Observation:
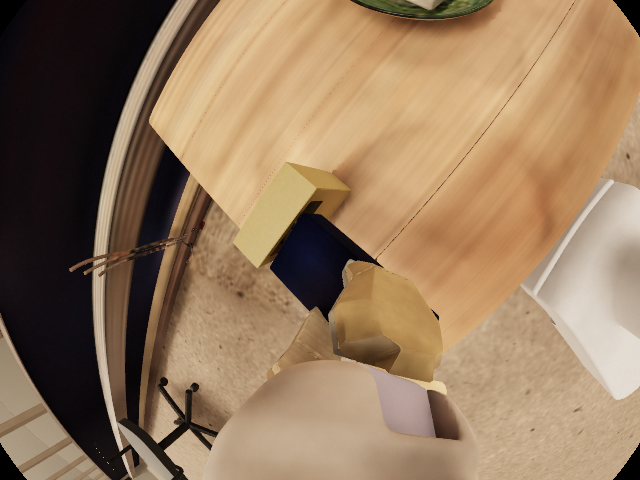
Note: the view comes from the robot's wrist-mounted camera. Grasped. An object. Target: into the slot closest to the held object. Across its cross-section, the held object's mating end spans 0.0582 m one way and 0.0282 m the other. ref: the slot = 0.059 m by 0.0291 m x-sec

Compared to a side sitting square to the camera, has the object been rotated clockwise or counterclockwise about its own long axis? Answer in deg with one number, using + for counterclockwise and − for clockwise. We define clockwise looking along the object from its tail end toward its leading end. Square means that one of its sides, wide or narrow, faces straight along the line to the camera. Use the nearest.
26
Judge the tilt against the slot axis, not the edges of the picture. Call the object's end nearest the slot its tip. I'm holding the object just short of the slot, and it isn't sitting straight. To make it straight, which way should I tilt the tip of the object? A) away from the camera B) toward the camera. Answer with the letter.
B
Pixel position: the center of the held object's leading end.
(293, 240)
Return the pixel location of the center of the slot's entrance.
(296, 228)
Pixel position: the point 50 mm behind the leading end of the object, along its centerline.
(336, 281)
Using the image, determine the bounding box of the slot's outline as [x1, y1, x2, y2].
[269, 200, 323, 256]
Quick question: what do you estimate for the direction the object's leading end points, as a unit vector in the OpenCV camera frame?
[-0.69, -0.62, 0.37]
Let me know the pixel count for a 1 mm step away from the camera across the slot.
0.3
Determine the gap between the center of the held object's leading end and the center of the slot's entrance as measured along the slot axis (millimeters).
5.3 mm
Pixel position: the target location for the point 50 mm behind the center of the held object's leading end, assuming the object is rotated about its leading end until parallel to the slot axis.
(338, 282)
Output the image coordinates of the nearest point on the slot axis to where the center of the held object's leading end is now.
(301, 232)
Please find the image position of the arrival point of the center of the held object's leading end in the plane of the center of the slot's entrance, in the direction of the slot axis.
(289, 236)
